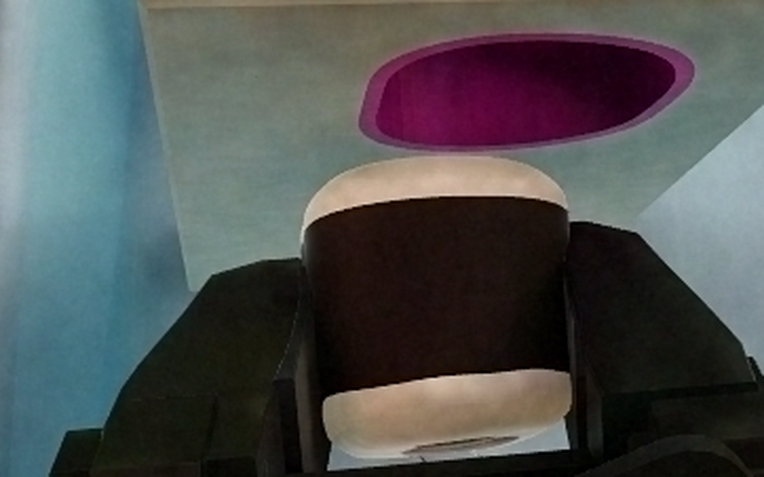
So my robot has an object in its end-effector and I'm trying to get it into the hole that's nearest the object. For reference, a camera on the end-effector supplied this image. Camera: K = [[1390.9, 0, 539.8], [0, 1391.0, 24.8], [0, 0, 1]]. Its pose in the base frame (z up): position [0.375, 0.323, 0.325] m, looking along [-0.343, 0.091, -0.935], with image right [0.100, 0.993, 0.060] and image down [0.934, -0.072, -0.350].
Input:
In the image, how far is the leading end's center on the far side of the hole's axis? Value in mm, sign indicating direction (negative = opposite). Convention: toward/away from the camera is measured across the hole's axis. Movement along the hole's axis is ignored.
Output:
5.8
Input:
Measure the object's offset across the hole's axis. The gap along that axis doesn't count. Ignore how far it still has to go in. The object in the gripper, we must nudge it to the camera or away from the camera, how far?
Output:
To the camera, 5.8 mm.
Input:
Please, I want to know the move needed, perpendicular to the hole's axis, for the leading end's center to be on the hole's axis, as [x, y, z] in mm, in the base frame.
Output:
[0.0, 13.1, 6.3]
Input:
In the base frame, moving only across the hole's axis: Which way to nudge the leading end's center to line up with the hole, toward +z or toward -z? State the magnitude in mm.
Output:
+z, 6.3 mm
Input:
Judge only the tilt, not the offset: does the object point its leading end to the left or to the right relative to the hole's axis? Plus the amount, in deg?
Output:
Left, 1°
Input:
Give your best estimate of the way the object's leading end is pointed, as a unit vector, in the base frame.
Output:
[-1.00, -0.01, 0.00]
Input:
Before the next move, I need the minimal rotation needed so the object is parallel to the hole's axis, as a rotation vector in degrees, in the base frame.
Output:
[0, 0, -1]
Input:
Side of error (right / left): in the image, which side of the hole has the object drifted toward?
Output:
Left
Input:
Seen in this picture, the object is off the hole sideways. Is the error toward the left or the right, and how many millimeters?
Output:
Toward the left, 13.3 mm
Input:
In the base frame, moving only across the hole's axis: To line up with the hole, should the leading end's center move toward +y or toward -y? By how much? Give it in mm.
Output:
+y, 13.1 mm
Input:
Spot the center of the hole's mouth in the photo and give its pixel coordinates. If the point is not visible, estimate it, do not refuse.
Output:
(519, 97)
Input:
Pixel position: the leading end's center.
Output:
(424, 180)
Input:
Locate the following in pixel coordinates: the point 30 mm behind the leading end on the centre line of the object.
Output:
(444, 416)
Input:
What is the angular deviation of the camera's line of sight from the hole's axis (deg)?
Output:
73°
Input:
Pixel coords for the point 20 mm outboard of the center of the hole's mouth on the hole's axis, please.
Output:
(535, 250)
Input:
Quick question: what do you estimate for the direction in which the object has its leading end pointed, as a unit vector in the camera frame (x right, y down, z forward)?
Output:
[-0.11, -0.93, 0.34]
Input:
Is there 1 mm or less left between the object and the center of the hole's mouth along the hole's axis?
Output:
No
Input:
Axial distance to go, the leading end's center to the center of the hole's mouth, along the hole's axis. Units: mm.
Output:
8.3 mm
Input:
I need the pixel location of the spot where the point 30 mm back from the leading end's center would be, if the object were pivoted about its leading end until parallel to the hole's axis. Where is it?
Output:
(441, 417)
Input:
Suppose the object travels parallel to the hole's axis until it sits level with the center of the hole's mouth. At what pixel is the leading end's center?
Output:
(419, 119)
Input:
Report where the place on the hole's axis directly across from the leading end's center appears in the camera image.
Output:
(526, 160)
